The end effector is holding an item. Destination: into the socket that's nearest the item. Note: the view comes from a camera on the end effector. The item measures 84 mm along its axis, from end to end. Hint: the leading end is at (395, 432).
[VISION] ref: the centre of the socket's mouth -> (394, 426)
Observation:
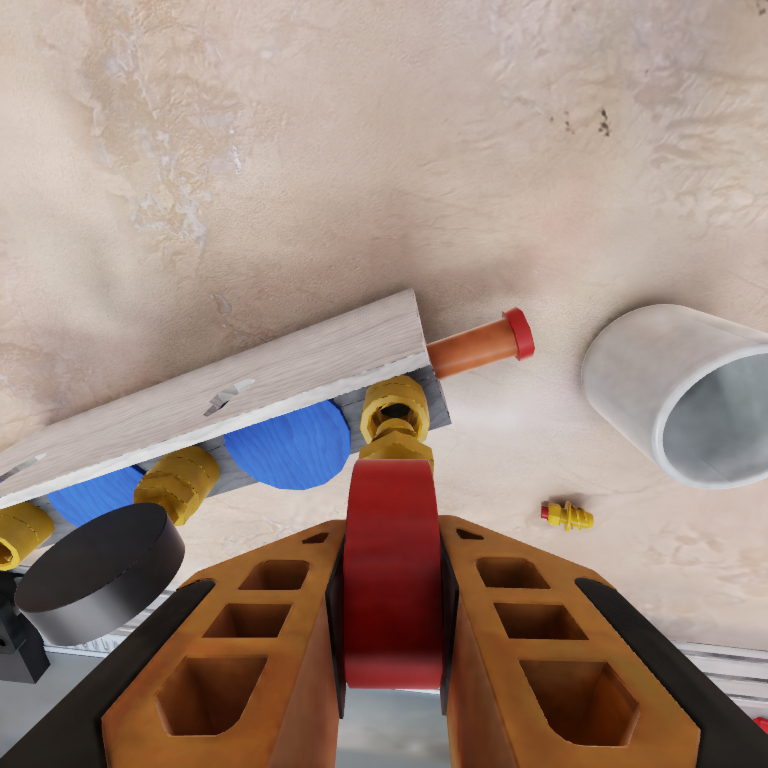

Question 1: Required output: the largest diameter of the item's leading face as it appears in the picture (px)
37 px

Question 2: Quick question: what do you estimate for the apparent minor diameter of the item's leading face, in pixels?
32 px

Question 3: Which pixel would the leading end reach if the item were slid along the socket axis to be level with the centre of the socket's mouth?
(395, 420)

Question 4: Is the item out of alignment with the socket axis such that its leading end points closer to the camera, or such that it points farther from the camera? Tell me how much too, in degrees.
Farther, 1 deg

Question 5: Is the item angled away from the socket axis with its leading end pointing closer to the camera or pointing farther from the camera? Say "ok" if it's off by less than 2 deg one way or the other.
ok

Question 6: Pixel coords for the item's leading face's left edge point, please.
(377, 432)

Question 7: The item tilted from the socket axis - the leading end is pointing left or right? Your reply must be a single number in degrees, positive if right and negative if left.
-1

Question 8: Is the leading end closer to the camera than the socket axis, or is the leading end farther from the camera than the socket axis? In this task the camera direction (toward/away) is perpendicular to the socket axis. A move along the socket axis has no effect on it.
Closer

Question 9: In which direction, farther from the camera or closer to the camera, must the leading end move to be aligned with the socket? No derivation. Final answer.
Farther

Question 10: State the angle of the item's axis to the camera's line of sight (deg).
31 deg

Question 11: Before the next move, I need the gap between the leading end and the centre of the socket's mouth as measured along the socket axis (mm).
9.6 mm
